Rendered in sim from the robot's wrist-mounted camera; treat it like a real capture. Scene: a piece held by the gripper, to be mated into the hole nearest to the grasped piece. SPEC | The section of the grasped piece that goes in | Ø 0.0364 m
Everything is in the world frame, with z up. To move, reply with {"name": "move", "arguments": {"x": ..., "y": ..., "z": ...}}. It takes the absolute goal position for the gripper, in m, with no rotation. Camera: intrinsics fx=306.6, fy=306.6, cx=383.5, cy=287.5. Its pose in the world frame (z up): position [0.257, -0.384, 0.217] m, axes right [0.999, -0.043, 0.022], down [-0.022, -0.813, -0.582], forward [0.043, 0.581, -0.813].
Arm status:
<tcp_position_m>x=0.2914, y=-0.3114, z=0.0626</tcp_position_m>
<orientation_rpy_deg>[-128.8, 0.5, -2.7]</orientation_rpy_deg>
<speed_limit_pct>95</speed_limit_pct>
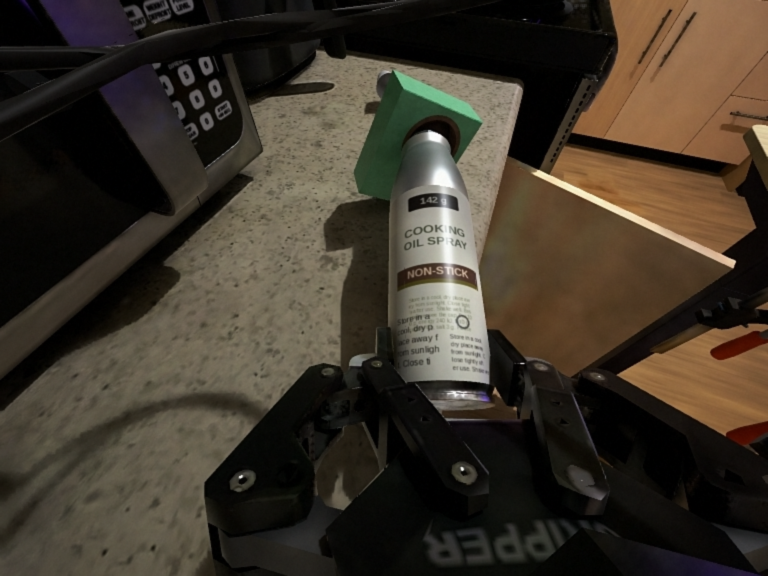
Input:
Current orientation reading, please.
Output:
[-128.8, 0.5, -2.7]
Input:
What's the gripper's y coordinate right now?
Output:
-0.3114 m
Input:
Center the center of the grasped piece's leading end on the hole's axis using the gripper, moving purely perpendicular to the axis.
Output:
{"name": "move", "arguments": {"x": 0.2980, "y": -0.3103, "z": 0.0576}}
